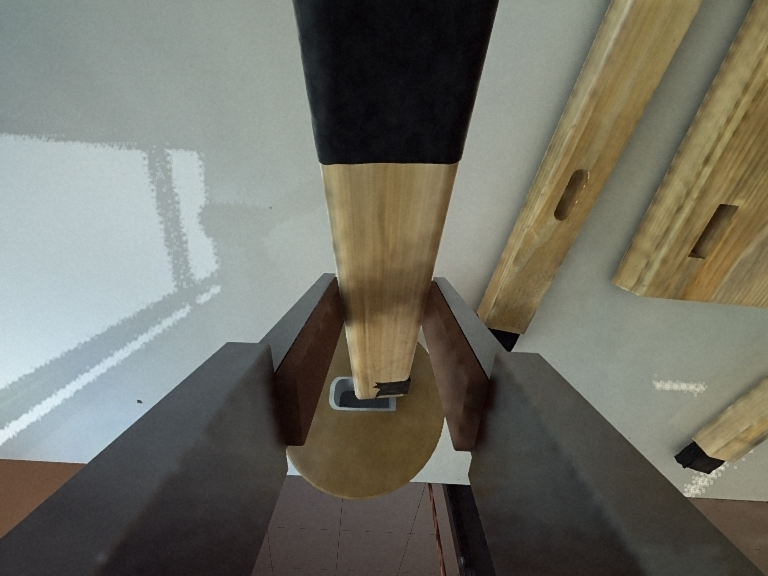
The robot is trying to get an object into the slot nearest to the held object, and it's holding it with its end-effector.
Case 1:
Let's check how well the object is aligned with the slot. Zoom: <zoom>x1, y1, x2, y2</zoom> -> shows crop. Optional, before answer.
<zoom>290, 250, 470, 430</zoom>
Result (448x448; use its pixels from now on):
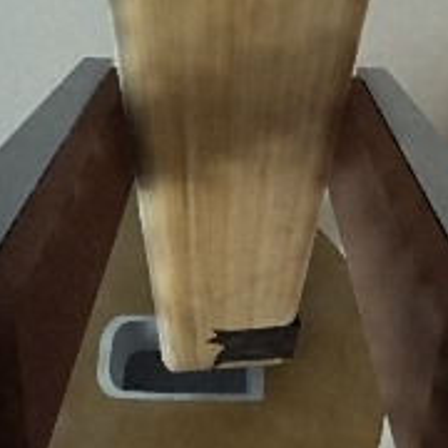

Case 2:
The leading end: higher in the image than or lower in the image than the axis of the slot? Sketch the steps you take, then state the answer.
Leading end at (224, 345), slot at (181, 355)
Gap along the axis ≈ 2.4 mm
Pushed straight in, it lands at (224, 348)
Its miss has a component of 6.9 px up in the image
Scale that way ≈ 4.99 px/mm
Offset = 6.9 / 4.99 = 1.4 mm
Answer: Higher

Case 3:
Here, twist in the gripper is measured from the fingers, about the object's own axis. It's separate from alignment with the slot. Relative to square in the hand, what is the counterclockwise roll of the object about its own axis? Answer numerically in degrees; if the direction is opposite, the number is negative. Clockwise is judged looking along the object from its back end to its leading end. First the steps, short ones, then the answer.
Across its leading end, its midline runs from (163, 350) to (285, 340)
Square in the fingers, that would run from (163, 343) to (286, 347)
So it's rolled about 6° counterclockwise
Answer: 6

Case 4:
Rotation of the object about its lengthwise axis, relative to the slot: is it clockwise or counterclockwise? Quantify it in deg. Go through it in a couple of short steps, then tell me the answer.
Across its leading end, its midline runs from (163, 350) to (285, 340)
Matched to the slot, that would run from (163, 344) to (286, 345)
So it's rolled about 5° counterclockwise
Answer: Counterclockwise, 5°

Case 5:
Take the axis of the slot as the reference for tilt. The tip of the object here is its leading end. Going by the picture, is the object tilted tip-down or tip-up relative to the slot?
tip-down

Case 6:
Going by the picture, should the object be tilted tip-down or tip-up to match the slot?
tip-up

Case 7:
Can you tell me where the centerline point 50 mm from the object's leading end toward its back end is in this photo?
(229, 216)

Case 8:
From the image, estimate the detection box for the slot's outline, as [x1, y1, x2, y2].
[109, 320, 252, 393]

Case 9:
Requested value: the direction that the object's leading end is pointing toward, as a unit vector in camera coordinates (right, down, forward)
[-0.03, 0.68, 0.73]

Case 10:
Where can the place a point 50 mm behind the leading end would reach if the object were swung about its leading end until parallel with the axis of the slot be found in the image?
(230, 249)
